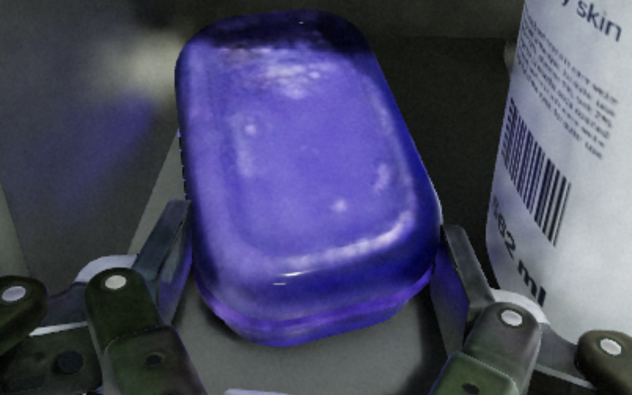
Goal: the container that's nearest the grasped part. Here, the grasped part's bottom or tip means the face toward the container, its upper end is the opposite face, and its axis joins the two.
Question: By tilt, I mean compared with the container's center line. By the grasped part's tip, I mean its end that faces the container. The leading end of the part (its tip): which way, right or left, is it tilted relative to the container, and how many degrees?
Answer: Left, 3°
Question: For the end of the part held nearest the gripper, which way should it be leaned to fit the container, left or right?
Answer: left
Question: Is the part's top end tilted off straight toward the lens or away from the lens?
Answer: Toward the lens, 15 degrees.
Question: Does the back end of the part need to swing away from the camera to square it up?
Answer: Yes
